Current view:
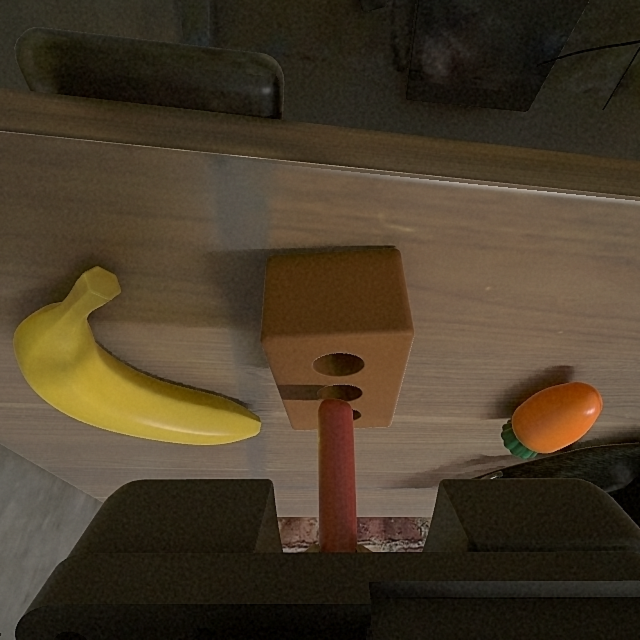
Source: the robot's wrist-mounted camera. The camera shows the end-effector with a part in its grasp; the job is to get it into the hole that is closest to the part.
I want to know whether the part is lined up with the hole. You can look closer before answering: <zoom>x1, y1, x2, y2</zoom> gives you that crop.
<zoom>190, 300, 440, 550</zoom>
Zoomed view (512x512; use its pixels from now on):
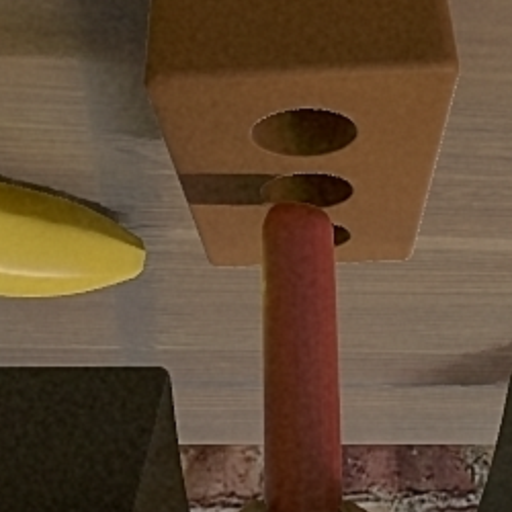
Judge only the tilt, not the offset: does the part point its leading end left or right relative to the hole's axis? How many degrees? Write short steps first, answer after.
Leading end at (296,207)
30 mm back along its center line: (288,351)
If it were straight, that would be at (302,354)
The difference has a component of 13.9 px left
At about 5.22 px/mm, that's 13.9 / 5.22 = 2.7 mm
Its back end leans asin(2.7 / 30) = 5° that way, so its leading end points right
Answer: 5° right
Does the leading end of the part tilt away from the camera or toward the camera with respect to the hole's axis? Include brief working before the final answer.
If it were straight, the part would be seen about 68° from end-on
It's seen about 64° from end-on
Its back end leans 68 - 64 = 4° toward the camera, so its leading end points away from the camera
Answer: Away
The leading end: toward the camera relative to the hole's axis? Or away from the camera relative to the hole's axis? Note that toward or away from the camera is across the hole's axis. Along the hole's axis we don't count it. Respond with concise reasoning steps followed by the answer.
Leading end at (296,207), hole at (306,192)
Gap along the axis ≈ 4.3 mm
Pushed straight in, it lands at (295,188)
Its miss has a component of 3.8 px toward the camera
Scale that way ≈ 1.87 px/mm
Offset = 3.8 / 1.87 = 2.0 mm
Answer: Toward
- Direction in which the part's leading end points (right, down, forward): [0.08, -0.79, 0.61]
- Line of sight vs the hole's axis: 67°
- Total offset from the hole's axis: 3.1 mm
